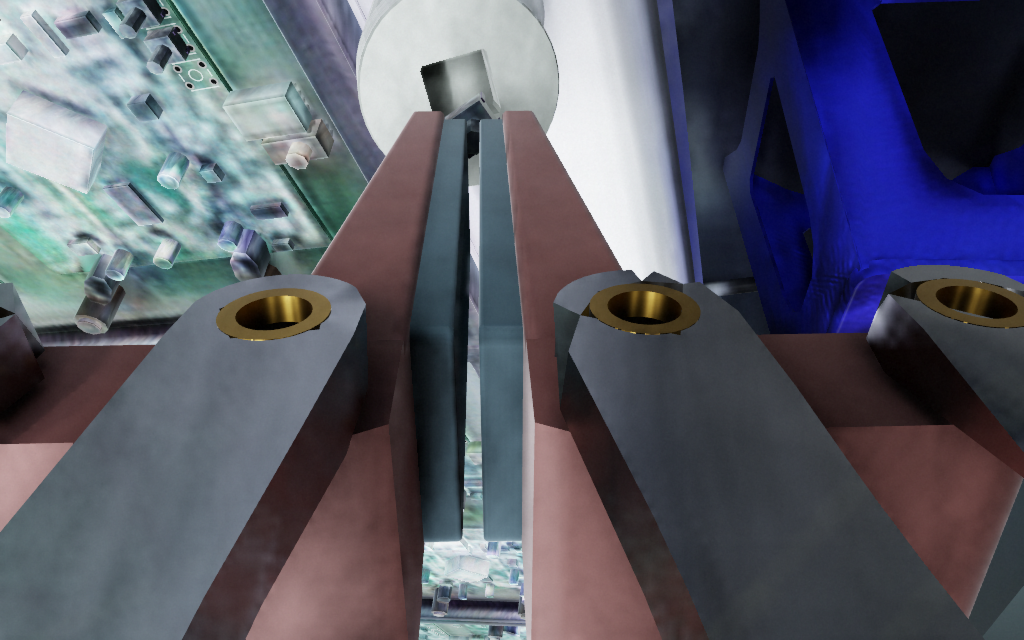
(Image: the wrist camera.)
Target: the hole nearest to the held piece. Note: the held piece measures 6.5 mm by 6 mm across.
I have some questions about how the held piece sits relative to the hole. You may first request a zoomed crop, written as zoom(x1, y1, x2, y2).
zoom(380, 0, 590, 210)
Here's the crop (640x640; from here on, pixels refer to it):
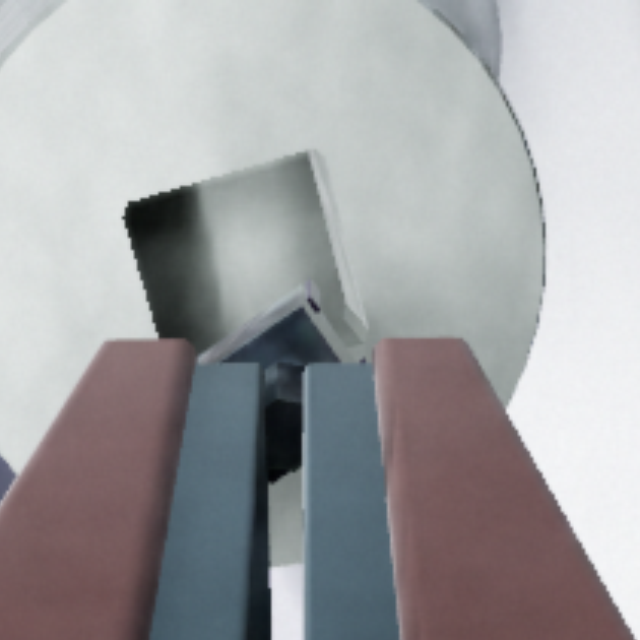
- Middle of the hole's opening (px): (248, 274)
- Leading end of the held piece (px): (286, 363)
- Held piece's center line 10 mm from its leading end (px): (285, 431)
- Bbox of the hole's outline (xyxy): [119, 145, 371, 399]
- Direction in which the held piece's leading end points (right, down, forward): [-0.04, -0.52, 0.85]
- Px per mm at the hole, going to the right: 20.3
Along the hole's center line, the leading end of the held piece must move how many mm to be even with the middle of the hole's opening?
Unclear from nearly end-on: roughly 1 to 15 mm. A side view would help.
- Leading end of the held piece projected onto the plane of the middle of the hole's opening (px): (268, 335)
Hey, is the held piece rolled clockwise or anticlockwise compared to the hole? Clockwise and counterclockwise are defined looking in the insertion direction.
Anticlockwise
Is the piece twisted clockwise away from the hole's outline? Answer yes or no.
No
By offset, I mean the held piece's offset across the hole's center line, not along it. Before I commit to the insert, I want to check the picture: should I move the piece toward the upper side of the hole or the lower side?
Move it toward the upper side in the picture.
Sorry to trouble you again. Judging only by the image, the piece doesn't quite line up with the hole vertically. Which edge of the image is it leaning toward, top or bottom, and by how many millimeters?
Bottom, 3.0 mm
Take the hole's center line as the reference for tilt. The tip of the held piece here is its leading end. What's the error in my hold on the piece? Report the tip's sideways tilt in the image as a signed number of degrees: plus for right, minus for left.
8.9°
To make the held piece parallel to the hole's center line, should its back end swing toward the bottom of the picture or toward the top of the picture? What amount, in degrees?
Up, 3.9°
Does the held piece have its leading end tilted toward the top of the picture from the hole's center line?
Yes
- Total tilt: 9.7°
